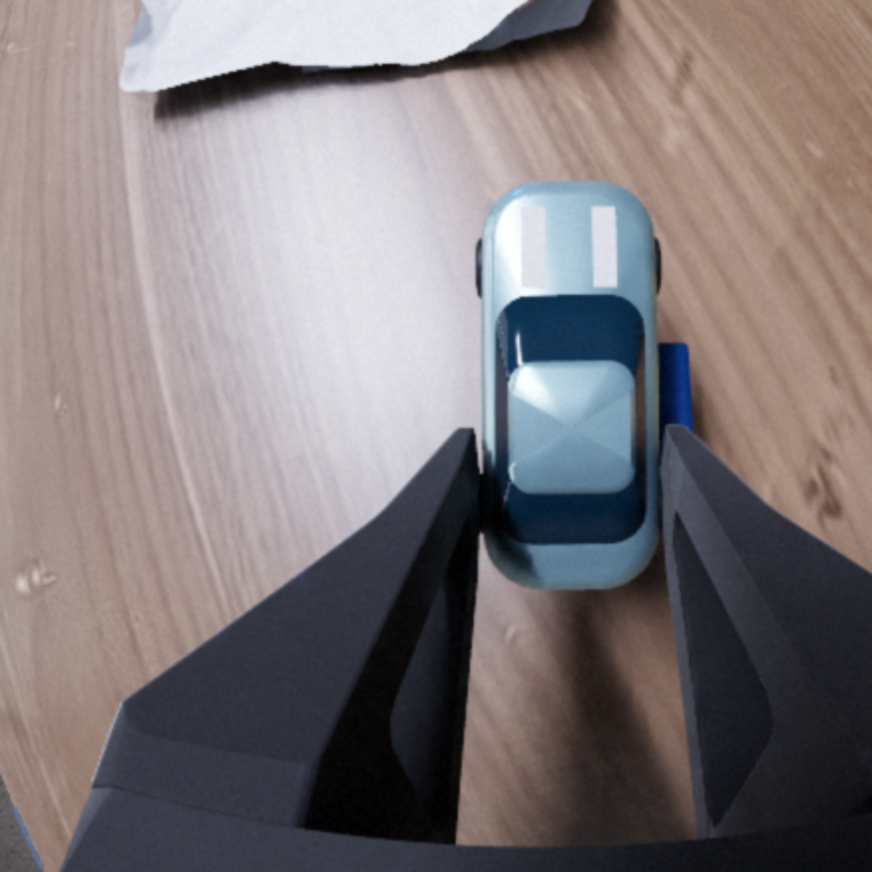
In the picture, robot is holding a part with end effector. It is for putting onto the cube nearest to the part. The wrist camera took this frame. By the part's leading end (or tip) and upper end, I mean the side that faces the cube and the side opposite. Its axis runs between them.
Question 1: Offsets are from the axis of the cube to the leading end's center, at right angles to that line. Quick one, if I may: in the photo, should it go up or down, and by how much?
Down, 1 mm
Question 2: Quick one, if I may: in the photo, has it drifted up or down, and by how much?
Up, 1 mm
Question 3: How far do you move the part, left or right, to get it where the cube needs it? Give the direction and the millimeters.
13 mm right
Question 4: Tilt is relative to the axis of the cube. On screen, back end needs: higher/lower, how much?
Higher, 10.3°
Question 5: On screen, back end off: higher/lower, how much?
Lower, 10.3°
